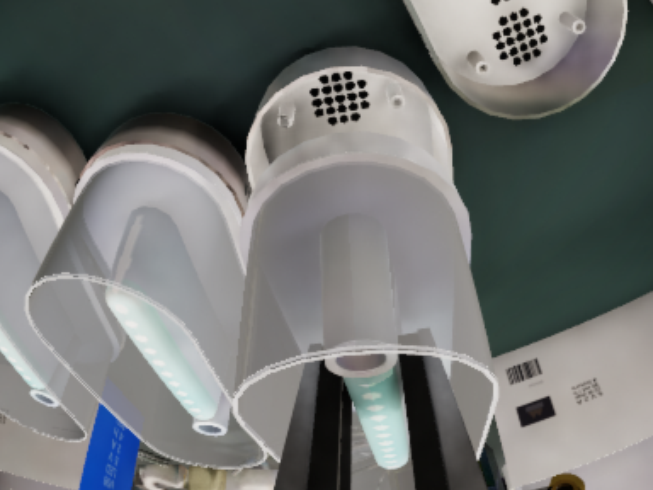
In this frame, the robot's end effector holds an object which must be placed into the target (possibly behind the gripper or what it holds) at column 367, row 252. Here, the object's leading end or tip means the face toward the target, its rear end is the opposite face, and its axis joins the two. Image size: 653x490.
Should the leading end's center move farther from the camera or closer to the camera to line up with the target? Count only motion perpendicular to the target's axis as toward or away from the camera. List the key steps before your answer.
Leading end at (371, 304), target at (367, 252)
Gap along the axis ≈ 23.6 mm
Pushed straight in, it lands at (366, 266)
Its miss has a component of 13.5 px farther from the camera
Scale that way ≈ 1.47 px/mm
Offset = 13.5 / 1.47 = 9.2 mm
Answer: closer

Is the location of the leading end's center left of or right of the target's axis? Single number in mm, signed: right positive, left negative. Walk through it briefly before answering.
Leading end at (371, 304), target at (367, 252)
Gap along the axis ≈ 23.6 mm
Pushed straight in, it lands at (366, 266)
Its miss has a component of 1.8 px left
Scale that way ≈ 2.12 px/mm
Offset = 1.8 / 2.12 = 0.8 mm
Answer: -0.8

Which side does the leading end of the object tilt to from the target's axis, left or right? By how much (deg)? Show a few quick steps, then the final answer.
Leading end at (371, 304)
50 mm back along its center line: (380, 407)
If it were straight, that would be at (382, 406)
The difference has a component of 2.1 px left
At about 2.68 px/mm, that's 2.1 / 2.68 = 0.8 mm
Its rear end leans asin(0.8 / 50) = 1° that way, so its leading end points right
Answer: 1 degree right

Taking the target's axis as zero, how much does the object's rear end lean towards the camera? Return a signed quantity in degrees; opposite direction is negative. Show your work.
Leading end at (371, 304)
50 mm back along its center line: (380, 407)
If it were straight, that would be at (382, 406)
The difference has a component of 1.1 px farther from the camera
At about 1.08 px/mm, that's 1.1 / 1.08 = 1.0 mm
Its rear end leans asin(1.0 / 50) = 1° that way, so its leading end points closer to the camera
Answer: -1

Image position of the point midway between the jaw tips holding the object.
(373, 363)

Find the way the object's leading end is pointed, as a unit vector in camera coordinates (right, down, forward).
[-0.04, -0.65, 0.76]
